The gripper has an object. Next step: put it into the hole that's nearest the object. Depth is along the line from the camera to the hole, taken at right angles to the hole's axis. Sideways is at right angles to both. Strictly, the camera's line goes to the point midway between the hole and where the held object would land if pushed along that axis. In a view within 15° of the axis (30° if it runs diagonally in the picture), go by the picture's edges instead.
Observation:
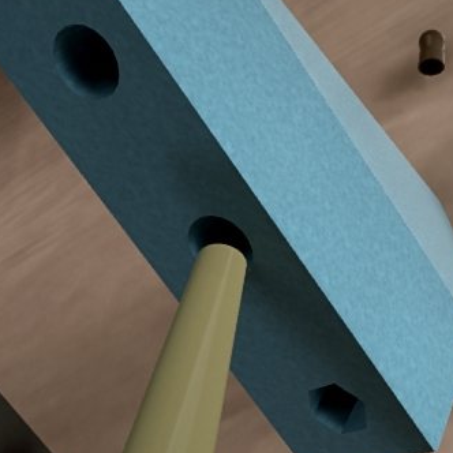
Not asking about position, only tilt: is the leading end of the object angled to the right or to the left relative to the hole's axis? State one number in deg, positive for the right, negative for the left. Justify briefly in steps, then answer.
Leading end at [222, 261]
30 mm back along its center line: [181, 409]
If it were straight, that would be at [122, 372]
The difference has a component of 68.9 px to the right
At about 6.95 px/mm, that's 68.9 / 6.95 = 9.9 mm
Its back end leans asin(9.9 / 30) = 19° that way, so its leading end points to the left
So: -19
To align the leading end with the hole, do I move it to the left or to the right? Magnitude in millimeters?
1.9 mm left
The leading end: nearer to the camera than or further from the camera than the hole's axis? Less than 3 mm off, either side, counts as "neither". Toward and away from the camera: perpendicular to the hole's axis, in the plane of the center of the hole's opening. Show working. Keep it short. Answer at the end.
Leading end at [222, 261], hole at [219, 248]
Gap along the axis ≈ 1.6 mm
Pushed straight in, it lands at [226, 256]
Its miss has a component of 1.9 px further from the camera
Scale that way ≈ 4.1 px/mm
Offset = 1.9 / 4.1 = 0.5 mm
So: neither
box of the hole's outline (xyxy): [187, 215, 252, 279]
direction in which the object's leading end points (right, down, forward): [0.12, -0.68, 0.72]
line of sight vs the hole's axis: 44 degrees
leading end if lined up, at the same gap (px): [215, 252]
